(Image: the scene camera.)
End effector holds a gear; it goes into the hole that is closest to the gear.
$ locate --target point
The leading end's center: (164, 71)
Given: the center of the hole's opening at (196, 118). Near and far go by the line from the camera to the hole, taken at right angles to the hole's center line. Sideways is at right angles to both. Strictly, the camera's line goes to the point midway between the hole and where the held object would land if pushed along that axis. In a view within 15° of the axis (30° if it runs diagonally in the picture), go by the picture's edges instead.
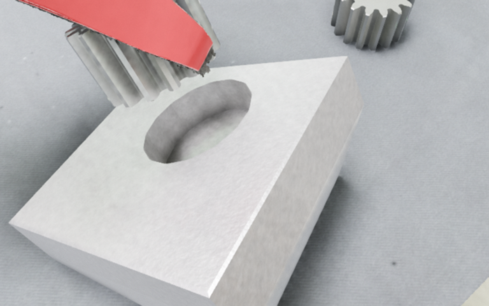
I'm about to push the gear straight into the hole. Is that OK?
No. Swing the gear's back end 3.1° left and 3.3° toward the camera, pivoting on its leading end. Then slide it straight in.
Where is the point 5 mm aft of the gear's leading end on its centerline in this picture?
(157, 58)
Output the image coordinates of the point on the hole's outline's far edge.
(181, 96)
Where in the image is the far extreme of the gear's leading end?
(154, 56)
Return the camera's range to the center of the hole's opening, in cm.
16.1 cm
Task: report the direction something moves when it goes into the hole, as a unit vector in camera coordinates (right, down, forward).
[0.43, 0.69, 0.59]
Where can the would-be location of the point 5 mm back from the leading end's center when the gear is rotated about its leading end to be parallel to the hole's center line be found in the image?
(156, 59)
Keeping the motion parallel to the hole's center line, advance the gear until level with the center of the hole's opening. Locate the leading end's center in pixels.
(196, 118)
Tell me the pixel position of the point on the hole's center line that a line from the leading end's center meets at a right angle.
(164, 70)
